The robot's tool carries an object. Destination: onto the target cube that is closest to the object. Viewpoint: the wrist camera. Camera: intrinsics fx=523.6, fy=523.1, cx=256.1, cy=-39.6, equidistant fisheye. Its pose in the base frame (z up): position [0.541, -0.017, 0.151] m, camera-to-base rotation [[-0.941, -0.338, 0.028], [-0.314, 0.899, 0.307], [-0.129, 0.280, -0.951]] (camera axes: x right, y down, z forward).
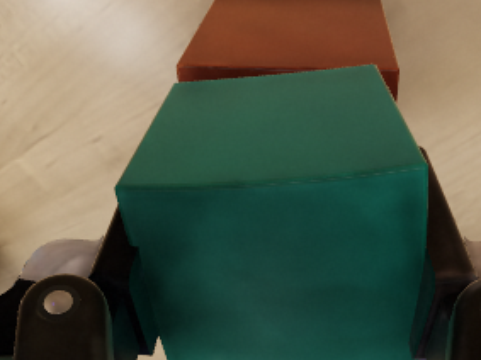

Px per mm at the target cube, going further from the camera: 3.2
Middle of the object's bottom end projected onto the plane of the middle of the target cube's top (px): [285, 150]
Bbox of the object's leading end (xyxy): [172, 61, 383, 243]
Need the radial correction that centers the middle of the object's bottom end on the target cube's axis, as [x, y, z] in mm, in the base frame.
[-1.2, 2.4, 0.0]
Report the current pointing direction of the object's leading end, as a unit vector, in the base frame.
[0.02, 0.17, -0.98]
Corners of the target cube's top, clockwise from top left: [174, 63], [401, 67], [382, 232], [195, 224]
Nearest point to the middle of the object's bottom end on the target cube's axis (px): [285, 172]
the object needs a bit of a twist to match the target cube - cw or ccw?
cw
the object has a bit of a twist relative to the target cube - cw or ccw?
ccw
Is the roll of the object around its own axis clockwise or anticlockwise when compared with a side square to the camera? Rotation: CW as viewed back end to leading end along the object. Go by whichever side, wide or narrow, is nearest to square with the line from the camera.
Anticlockwise
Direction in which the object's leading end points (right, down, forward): [0.06, -0.13, 0.99]
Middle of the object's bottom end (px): [284, 163]
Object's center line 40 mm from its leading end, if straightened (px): [263, 302]
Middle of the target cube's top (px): [287, 159]
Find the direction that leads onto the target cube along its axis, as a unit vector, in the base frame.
[0.00, 0.00, -1.00]
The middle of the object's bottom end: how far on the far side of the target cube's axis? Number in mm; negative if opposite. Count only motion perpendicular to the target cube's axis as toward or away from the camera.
-2.6
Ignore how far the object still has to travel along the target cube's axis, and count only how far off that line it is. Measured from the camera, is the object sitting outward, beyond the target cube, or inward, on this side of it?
Inward
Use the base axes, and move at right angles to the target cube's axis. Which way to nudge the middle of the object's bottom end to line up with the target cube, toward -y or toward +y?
+y
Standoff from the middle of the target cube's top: 5.1 mm
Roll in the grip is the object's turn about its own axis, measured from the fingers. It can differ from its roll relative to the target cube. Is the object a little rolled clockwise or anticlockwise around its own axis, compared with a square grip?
Anticlockwise
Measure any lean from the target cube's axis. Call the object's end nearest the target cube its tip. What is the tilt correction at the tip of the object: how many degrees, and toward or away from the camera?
9° toward the camera
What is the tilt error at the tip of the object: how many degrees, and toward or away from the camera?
9° away from the camera
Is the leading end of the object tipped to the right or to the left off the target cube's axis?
Left
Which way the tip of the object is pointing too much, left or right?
It points too much to the left.
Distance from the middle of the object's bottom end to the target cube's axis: 2.7 mm
